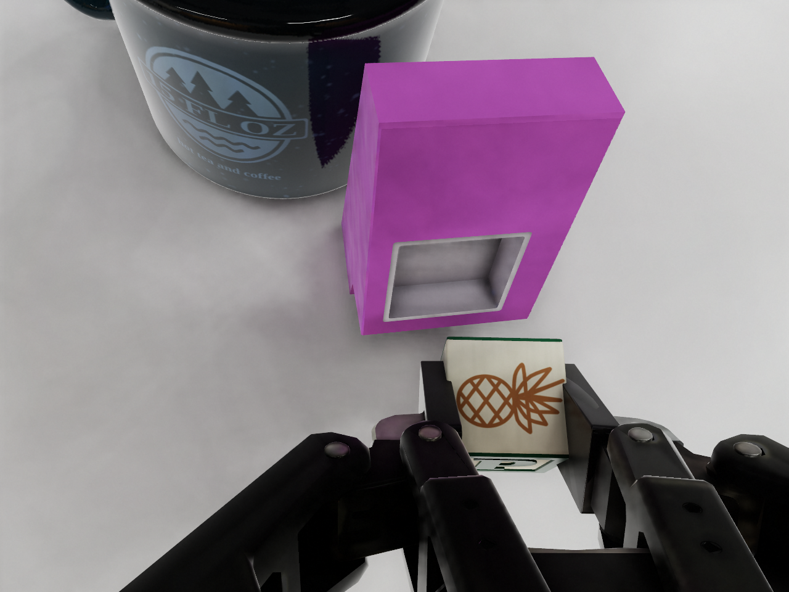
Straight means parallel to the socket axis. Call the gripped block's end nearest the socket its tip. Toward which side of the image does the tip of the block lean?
Right
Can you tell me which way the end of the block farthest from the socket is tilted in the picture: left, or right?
Left
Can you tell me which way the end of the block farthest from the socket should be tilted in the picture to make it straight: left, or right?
Right
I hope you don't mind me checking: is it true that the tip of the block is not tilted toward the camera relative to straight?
No
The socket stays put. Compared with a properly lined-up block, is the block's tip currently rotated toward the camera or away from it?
The tip is rotated 9° toward the camera.
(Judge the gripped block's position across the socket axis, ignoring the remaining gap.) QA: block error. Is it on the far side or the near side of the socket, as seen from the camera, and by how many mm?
Far side, 10.6 mm
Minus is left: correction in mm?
-5.7 mm
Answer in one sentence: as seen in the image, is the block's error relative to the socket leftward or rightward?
Its error is rightward.
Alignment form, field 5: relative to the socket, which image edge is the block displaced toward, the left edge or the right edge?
Right edge
